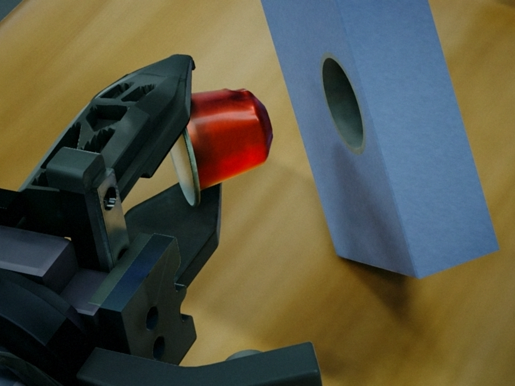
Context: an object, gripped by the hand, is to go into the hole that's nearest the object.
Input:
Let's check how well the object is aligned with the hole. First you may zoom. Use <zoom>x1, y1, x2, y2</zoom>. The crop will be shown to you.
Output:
<zoom>120, 0, 390, 270</zoom>
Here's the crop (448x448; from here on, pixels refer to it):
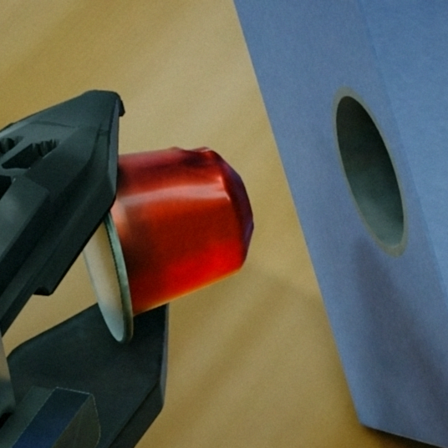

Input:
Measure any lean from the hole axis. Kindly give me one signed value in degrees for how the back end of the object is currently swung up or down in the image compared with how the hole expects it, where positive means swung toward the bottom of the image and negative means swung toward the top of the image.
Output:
-4°

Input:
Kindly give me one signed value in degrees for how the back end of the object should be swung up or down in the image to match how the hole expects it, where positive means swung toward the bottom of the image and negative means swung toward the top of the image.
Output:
+4°

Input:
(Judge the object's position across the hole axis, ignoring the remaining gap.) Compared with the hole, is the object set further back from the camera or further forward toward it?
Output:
Further back

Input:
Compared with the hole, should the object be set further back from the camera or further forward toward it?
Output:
Further forward

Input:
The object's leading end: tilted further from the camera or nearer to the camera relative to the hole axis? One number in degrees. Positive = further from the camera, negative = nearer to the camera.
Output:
-5

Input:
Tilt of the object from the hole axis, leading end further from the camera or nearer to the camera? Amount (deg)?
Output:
5° nearer

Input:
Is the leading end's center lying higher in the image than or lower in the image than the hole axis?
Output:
Higher

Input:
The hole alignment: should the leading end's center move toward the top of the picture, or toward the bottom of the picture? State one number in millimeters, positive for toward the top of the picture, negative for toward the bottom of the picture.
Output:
-1.7
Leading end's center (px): (244, 203)
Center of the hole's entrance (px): (369, 171)
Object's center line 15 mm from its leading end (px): (162, 224)
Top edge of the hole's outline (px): (344, 96)
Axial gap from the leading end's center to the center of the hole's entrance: 19.6 mm
